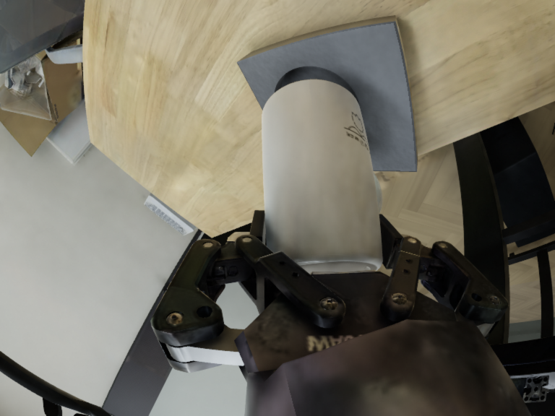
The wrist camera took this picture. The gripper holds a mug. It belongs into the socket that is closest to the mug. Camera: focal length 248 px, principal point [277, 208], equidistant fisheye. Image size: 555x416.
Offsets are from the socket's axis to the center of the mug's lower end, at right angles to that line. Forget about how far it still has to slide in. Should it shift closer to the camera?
No
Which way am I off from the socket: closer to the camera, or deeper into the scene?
Closer to the camera.
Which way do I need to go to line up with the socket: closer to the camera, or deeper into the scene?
Deeper into the scene.
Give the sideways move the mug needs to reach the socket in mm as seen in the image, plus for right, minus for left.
-2 mm
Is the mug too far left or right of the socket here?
right
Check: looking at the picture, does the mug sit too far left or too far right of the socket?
Too far right
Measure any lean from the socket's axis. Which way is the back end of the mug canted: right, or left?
It's canted right.
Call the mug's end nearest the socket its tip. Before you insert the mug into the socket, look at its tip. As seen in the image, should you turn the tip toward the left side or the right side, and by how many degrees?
The right side, 23.8 degrees
